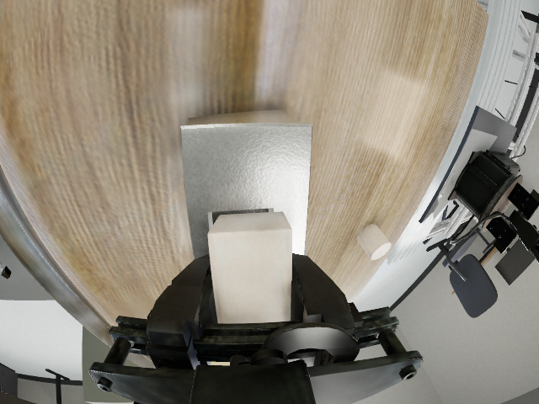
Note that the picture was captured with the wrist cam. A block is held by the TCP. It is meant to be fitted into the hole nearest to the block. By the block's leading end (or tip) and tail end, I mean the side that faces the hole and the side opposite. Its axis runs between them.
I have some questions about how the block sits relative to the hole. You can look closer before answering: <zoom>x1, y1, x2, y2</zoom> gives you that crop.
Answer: <zoom>100, 150, 310, 360</zoom>
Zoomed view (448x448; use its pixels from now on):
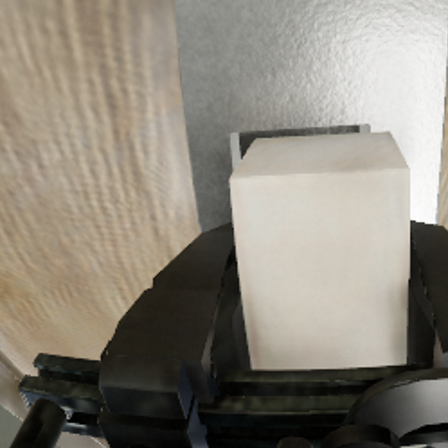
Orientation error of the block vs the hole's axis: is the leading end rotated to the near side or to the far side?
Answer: far side
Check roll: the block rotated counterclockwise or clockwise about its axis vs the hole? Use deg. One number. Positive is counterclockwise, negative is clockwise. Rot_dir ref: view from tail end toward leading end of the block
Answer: 1
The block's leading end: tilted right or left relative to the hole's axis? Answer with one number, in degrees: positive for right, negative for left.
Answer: 4
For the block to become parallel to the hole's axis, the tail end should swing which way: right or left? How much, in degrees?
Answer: 4° right
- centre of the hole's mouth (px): (305, 247)
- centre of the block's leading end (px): (327, 263)
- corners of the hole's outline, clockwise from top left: (229, 129), (370, 123), (366, 334), (255, 340)
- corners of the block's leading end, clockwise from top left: (254, 135), (391, 131), (391, 365), (275, 368)
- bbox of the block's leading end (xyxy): [254, 131, 391, 368]
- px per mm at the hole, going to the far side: 3.3
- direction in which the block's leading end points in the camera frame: [-0.05, -0.15, 0.99]
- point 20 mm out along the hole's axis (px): (310, 300)
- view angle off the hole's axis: 35°
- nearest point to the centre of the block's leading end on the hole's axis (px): (307, 264)
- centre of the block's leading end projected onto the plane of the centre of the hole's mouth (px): (325, 245)
